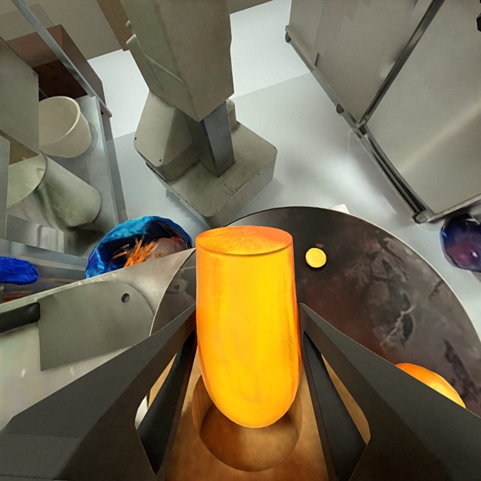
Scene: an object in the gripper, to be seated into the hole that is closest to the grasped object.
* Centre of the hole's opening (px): [245, 396]
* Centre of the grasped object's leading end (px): [249, 381]
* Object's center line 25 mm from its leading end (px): [248, 350]
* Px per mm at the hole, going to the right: 1.7
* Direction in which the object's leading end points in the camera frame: [0.05, 0.95, 0.30]
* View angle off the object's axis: 34.9°
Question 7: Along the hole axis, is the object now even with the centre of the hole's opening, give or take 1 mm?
Yes
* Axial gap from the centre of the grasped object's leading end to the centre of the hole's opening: 0.4 mm
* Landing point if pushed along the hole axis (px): [249, 382]
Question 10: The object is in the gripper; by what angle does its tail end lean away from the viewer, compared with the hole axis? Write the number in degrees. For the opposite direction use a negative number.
-0.7
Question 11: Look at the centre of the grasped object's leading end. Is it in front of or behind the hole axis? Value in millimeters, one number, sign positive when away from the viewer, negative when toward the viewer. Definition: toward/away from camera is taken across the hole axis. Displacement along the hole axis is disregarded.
7.9
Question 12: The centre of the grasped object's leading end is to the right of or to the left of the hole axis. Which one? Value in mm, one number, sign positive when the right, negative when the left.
3.3
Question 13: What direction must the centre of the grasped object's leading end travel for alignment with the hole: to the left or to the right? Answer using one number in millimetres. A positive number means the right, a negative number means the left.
-3.3
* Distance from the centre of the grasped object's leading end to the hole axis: 8.5 mm
